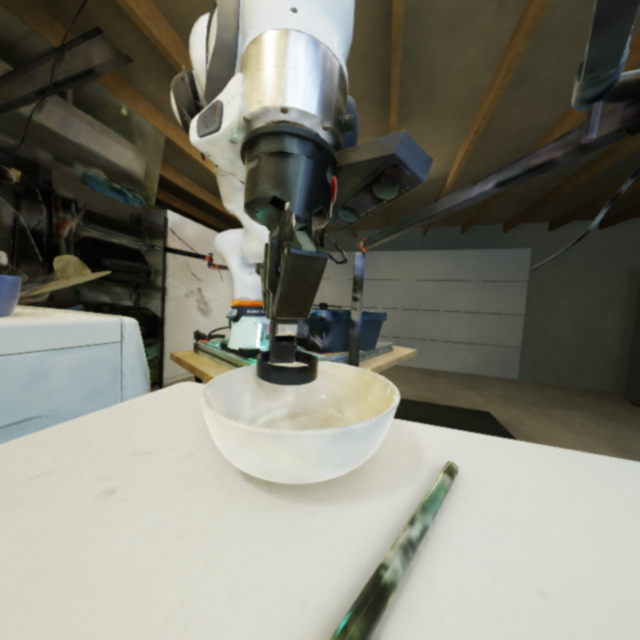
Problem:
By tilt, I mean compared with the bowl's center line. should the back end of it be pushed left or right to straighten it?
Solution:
left
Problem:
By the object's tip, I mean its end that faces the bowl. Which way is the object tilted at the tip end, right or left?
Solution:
Left
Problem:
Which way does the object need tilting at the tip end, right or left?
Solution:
Right
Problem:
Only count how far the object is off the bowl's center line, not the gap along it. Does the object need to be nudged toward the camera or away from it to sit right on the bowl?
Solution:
Toward it
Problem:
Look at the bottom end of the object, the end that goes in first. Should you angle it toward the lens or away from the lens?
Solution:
toward
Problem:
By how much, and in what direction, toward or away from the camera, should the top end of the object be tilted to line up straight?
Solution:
2.6° away from the camera
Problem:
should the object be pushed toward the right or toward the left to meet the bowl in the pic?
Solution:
toward the right
